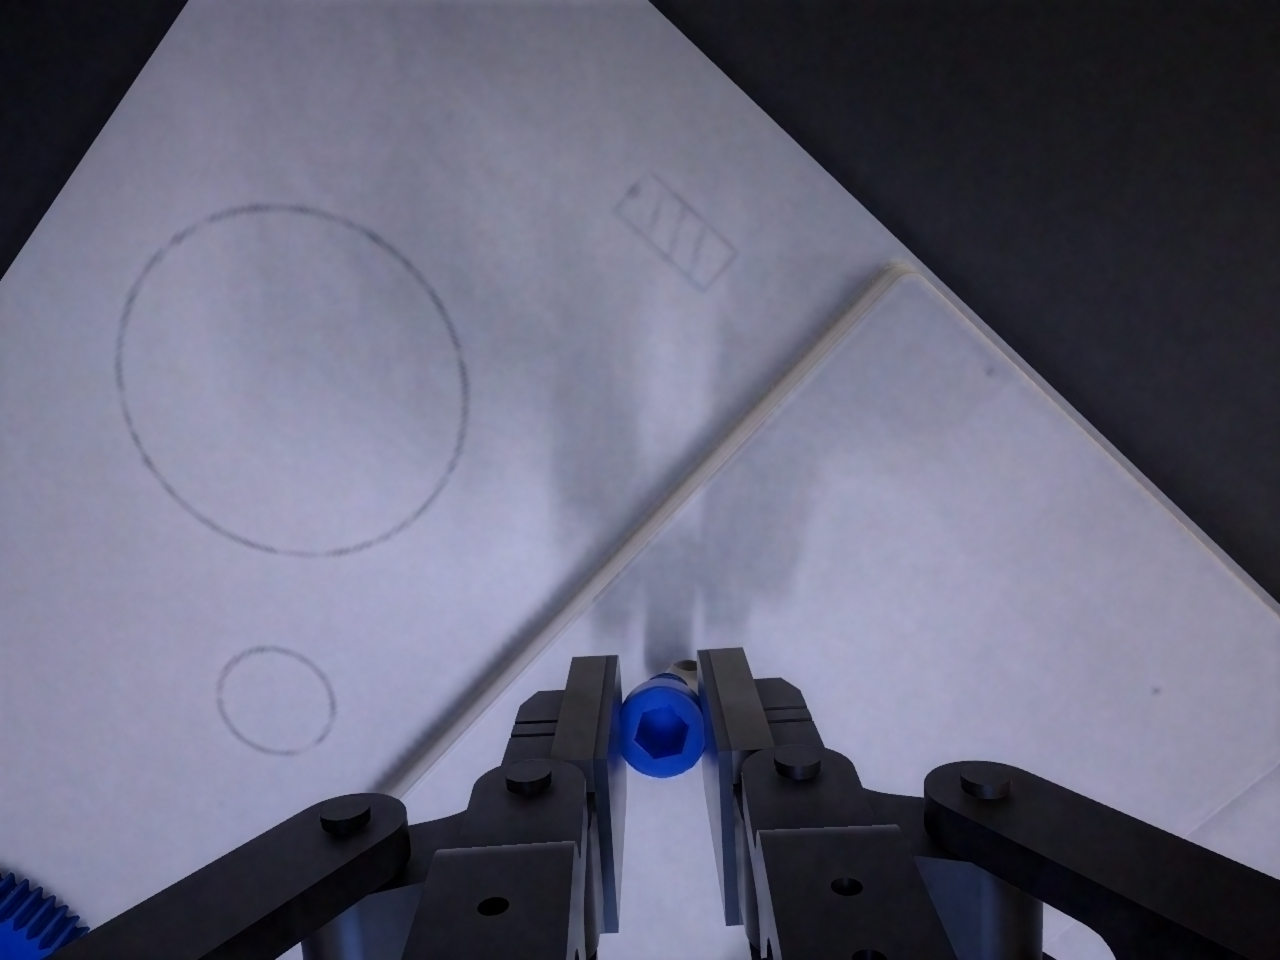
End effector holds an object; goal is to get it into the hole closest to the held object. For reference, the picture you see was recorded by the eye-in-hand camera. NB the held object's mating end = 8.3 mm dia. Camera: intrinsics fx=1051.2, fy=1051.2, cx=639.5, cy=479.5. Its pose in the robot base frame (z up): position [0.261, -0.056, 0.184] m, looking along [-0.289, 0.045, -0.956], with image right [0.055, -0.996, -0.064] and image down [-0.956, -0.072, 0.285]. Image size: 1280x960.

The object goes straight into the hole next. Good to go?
Not yet. Tilt the object's back end 18.1° farther from the camera, pivoting on its leading end. Shift the object 3.6 mm right. Then slide it straight in.
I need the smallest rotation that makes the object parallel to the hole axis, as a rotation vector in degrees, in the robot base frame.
[1, -18, 0]
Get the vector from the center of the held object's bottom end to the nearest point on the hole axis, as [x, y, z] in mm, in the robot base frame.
[-0.3, -3.6, 0.0]
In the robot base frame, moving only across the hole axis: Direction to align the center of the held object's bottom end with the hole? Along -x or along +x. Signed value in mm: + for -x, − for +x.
0.3
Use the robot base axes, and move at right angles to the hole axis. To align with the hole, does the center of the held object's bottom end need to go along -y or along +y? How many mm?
-y, 3.6 mm
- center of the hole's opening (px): [688, 684]
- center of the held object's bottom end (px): [666, 697]
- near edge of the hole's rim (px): [690, 660]
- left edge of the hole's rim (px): [662, 682]
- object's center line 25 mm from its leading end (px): [661, 728]
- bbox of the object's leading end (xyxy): [641, 672, 691, 722]
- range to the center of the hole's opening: 18.5 cm
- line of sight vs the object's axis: 10.3°
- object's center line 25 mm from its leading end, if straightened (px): [659, 781]
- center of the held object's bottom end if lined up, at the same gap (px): [688, 700]
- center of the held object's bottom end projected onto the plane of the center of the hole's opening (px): [667, 681]
